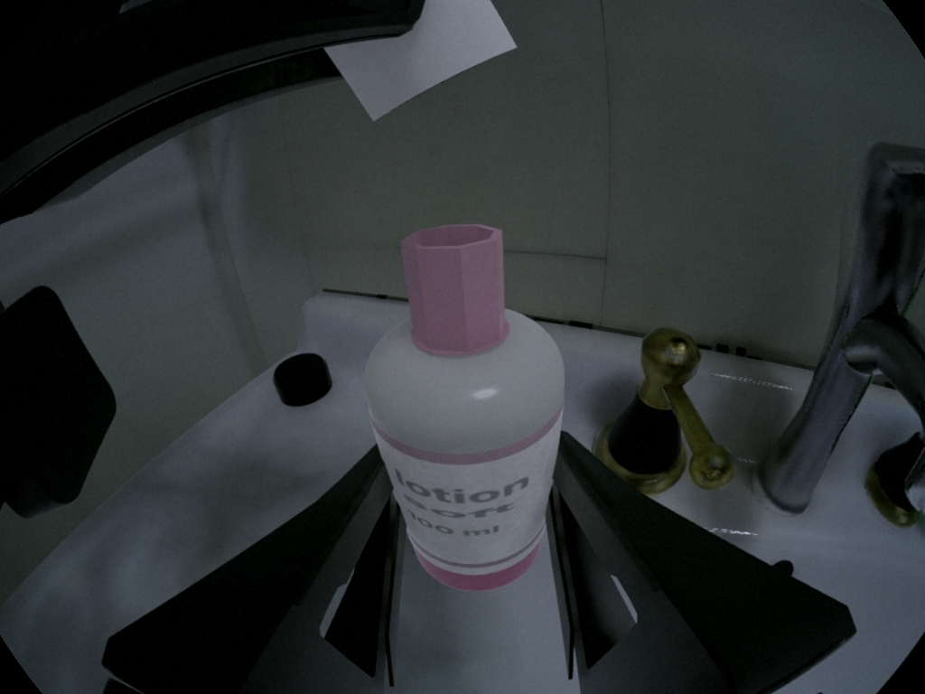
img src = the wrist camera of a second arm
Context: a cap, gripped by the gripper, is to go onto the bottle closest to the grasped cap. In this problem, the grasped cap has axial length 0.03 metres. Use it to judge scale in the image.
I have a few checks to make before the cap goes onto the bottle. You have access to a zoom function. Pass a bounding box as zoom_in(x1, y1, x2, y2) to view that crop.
zoom_in(220, 0, 590, 370)
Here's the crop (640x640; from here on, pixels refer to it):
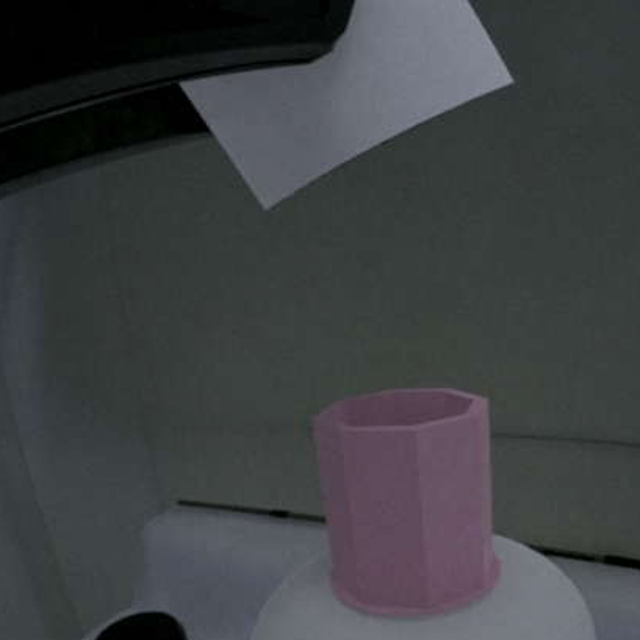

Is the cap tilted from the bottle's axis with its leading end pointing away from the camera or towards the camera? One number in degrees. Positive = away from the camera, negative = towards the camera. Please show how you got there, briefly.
If it were straight, the cap would be seen about 100° from end-on
It's seen about 90° from end-on
Its tail end leans 100 - 90 = 10° towards the camera, so its leading end points away from the camera
=> 10

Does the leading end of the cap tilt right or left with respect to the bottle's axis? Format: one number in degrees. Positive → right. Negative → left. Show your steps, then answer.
Leading end at (386,140)
10 mm back along its center line: (327,47)
If it were straight, that would be at (377,37)
The difference has a component of 49.8 px left
At about 12.13 px/mm, that's 49.8 / 12.13 = 4.1 mm
Its tail end leans asin(4.1 / 10) = 24° that way, so its leading end points right
=> 24

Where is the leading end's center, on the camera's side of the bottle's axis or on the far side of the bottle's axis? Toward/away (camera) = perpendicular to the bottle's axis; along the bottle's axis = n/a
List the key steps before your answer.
Leading end at (386,140), bottle at (399,406)
Gap along the axis ≈ 26.3 mm
Pushed straight on, it lands at (411,427)
Its miss has a component of 21.4 px towards the camera
Scale that way ≈ 2.51 px/mm
Offset = 21.4 / 2.51 = 8.5 mm
=> Camera's side

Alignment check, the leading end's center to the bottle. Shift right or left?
Left

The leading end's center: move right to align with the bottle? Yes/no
No

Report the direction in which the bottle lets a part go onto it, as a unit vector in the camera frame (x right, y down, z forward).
[0.08, 0.86, 0.51]

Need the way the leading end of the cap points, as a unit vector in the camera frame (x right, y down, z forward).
[0.47, 0.66, 0.58]

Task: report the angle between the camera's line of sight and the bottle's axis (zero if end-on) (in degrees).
76°
